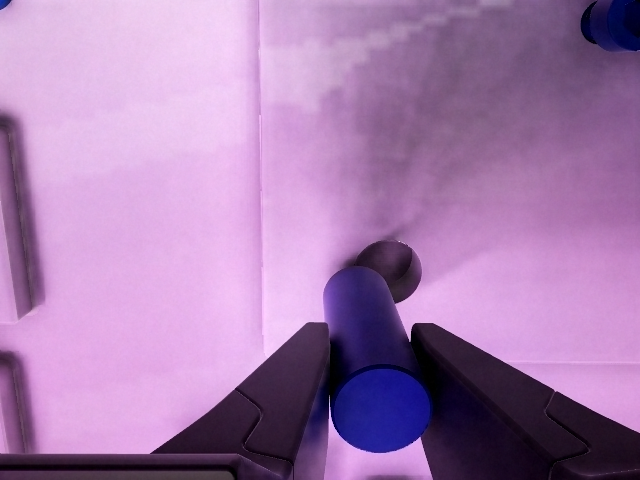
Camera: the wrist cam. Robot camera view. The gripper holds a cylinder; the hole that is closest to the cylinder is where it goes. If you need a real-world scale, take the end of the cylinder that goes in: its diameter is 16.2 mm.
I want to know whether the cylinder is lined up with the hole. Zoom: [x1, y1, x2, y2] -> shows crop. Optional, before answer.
[240, 160, 510, 430]
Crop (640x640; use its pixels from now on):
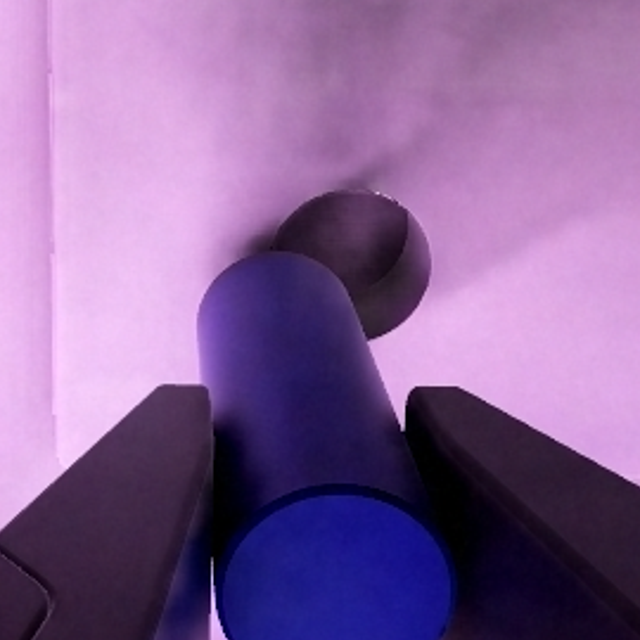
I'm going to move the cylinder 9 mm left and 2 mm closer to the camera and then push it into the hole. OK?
Not yet. That move goes the wrong way. Move the cylinder 9 mm right and 2 mm closer to the camera. Then guide it straight in.
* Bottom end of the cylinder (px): [275, 324]
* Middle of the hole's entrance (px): [349, 267]
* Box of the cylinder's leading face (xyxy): [196, 249, 353, 396]
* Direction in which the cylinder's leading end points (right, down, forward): [-0.01, -0.27, 0.96]
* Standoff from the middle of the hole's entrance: 4 mm
